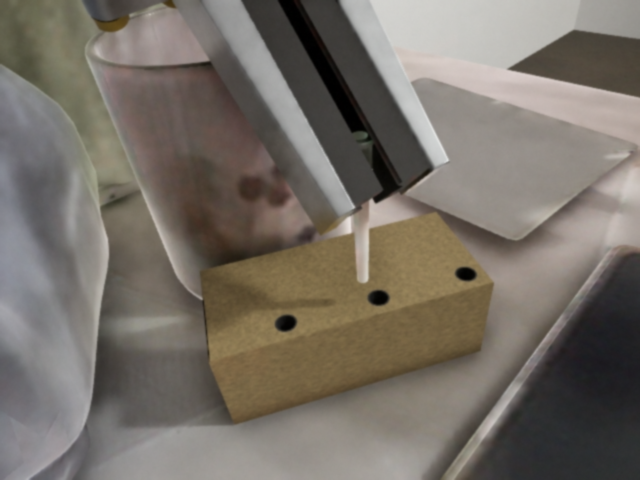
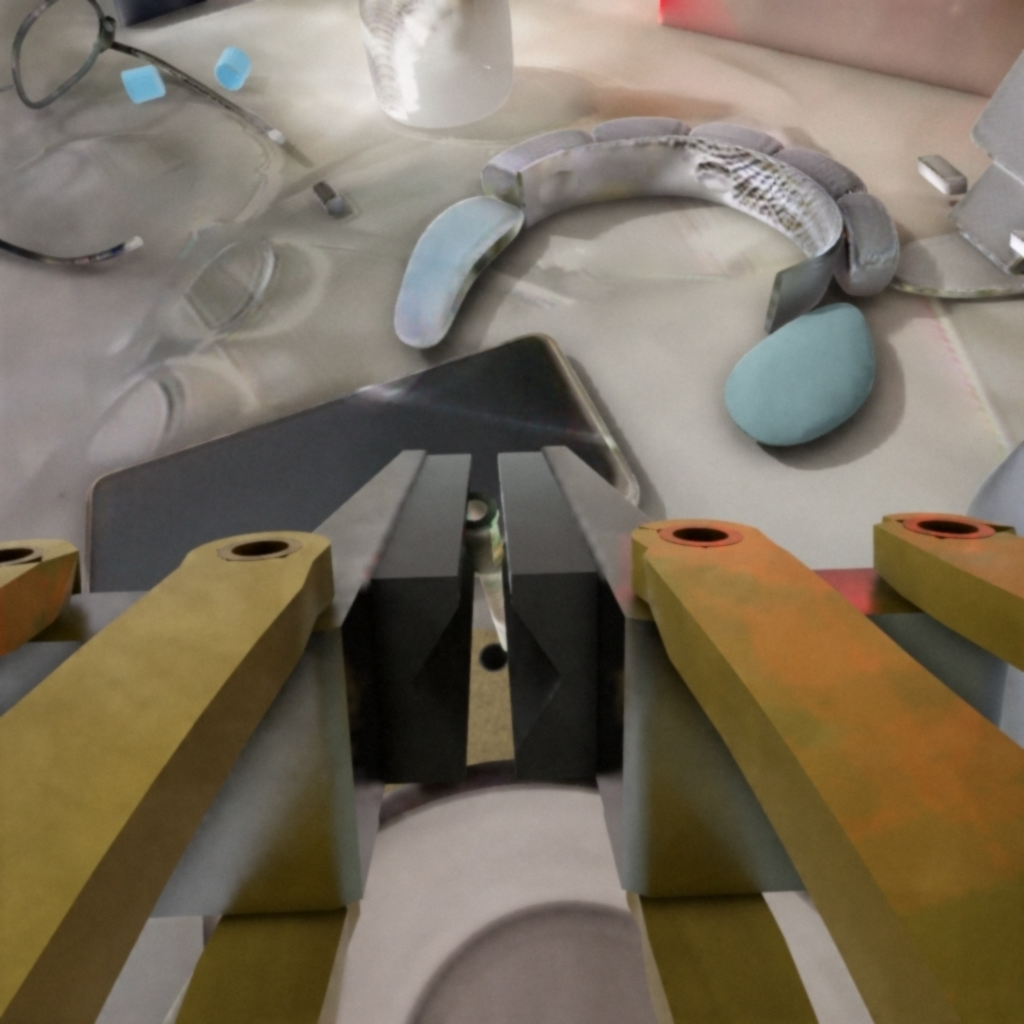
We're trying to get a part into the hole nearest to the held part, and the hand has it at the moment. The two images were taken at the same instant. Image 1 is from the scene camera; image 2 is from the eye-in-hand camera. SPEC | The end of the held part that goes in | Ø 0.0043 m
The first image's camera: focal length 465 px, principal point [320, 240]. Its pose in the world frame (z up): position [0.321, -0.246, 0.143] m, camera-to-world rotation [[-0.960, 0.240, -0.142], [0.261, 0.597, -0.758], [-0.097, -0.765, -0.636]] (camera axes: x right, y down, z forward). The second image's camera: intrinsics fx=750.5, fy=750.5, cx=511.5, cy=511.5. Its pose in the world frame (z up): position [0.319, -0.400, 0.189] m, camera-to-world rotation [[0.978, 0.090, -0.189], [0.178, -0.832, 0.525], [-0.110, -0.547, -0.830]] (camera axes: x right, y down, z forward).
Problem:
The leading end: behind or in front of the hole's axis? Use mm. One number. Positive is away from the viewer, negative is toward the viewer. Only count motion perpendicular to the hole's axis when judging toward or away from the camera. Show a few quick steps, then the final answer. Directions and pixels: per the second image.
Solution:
The second image: leading end at [509, 645], hole at [494, 657]
The first image: leading end at [362, 279], hole at [378, 297]
Let g be the gap along the axis, d the offset away from the second image's camera, and s the offset to the right in the second image
s ≈ 3.9 mm
In the second image it looks 1.3 mm out along the axis: 0.4 g + 0.92 d - 0.03 s = 1.3
In the first image it looks 5.6 mm out along the axis: 0.68 g - 0.5 d - 0.53 s = 5.6
Solving: g = 9.4 mm, d = -2.5 mm
Answer: -2.5
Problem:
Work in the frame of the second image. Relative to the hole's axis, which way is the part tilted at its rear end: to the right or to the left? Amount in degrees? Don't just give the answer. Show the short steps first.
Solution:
Leading end at [509, 645]
30 mm back along its center line: [492, 571]
If it were straight, that would be at [490, 576]
The difference has a component of 3.4 px to the right
At about 5.72 px/mm, that's 3.4 / 5.72 = 0.6 mm
Its rear end leans asin(0.6 / 30) = 1° that way, so its leading end points to the left
Answer: 1 degree right
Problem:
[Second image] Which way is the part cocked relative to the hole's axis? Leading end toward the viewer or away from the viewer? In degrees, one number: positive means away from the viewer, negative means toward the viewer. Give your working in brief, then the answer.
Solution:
If it were straight, the part would be seen about 24° from end-on
It's seen about 26° from end-on
Its rear end leans 26 - 24 = 2° away from the viewer, so its leading end points toward the viewer
Answer: -2
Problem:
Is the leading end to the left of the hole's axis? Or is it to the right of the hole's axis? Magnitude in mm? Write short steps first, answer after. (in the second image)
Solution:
Leading end at [509, 645], hole at [494, 657]
Gap along the axis ≈ 9.4 mm
Pushed straight in, it lands at [514, 662]
Its miss has a component of 18.0 px to the right
Scale that way ≈ 4.58 px/mm
Offset = 18.0 / 4.58 = 3.9 mm
Answer: 3.9 mm right
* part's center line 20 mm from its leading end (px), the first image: [360, 228]
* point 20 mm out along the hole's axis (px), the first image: [377, 249]
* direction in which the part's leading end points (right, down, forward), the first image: [0.09, 0.74, 0.66]
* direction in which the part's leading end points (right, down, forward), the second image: [0.10, 0.58, 0.81]
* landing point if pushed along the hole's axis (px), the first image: [363, 300]
